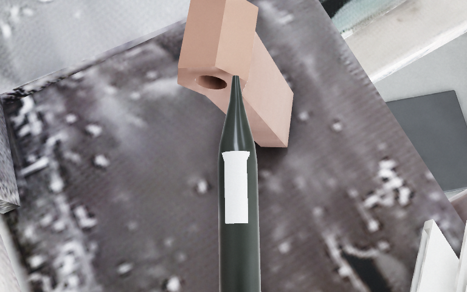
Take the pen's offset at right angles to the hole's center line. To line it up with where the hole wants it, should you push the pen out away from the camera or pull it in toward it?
Push out

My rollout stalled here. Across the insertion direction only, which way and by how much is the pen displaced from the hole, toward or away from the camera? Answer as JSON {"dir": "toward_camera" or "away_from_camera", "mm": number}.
{"dir": "toward_camera", "mm": 9}

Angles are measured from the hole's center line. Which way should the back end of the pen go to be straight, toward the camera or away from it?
Toward the camera, by 5°.

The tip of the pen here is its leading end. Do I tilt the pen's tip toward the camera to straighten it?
No.

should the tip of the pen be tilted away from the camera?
yes

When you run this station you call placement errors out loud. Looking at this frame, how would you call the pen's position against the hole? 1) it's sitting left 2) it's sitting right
2

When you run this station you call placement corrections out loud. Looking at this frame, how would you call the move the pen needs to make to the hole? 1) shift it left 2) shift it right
1

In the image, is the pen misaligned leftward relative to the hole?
No

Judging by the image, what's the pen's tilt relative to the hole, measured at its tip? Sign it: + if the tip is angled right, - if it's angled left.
-10°

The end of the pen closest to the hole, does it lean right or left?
It leans left.
